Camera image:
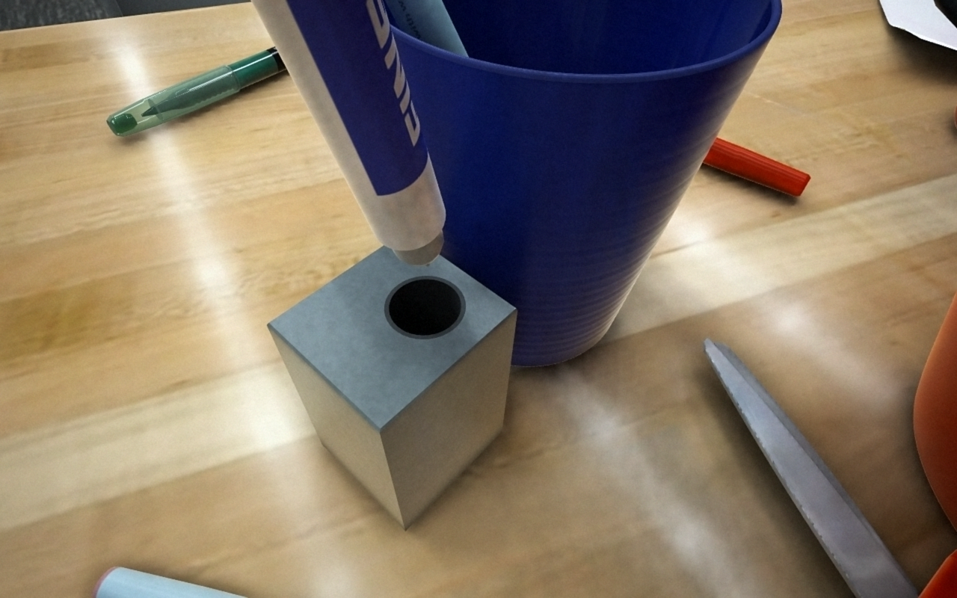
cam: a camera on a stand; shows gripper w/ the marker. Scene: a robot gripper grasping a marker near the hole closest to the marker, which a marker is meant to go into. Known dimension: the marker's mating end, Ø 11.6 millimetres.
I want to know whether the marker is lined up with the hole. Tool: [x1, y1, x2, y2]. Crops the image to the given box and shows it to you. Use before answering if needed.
[220, 0, 650, 430]
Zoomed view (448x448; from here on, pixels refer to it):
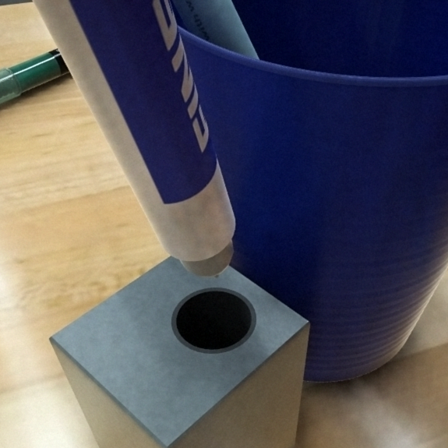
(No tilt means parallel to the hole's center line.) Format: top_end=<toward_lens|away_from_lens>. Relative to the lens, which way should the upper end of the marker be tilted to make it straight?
top_end=away_from_lens
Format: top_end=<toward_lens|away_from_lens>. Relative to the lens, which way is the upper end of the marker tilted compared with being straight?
top_end=toward_lens
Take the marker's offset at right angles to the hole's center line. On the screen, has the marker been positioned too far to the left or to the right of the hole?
It has been positioned too far to the right.
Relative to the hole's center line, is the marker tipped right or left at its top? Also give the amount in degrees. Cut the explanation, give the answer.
9° left
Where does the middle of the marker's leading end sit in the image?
[216, 275]
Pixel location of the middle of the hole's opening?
[214, 319]
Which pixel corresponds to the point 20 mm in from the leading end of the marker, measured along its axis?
[188, 206]
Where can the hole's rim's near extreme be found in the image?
[216, 349]
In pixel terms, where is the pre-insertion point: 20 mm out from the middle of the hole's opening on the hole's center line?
[207, 240]
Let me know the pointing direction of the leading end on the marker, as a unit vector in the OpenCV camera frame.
[0.11, 0.42, 0.90]
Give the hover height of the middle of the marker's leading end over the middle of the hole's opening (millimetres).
11
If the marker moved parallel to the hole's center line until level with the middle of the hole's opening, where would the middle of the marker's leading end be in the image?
[219, 316]
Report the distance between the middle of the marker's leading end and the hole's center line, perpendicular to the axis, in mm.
1
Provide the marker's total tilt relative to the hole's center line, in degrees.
16
